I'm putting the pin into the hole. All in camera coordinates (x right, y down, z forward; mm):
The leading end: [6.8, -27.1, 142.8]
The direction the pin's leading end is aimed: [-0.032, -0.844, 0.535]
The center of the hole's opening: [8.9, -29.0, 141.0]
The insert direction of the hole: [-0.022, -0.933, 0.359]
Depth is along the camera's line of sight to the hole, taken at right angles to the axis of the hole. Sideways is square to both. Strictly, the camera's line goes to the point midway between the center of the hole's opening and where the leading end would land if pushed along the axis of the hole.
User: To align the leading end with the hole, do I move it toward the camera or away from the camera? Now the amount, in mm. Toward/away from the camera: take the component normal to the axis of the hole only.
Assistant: 2 mm toward
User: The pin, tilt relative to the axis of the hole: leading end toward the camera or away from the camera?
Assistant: Away
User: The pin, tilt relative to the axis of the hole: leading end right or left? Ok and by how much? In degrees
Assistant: 1° left
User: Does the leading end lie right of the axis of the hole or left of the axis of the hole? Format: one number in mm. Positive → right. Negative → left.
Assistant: -2
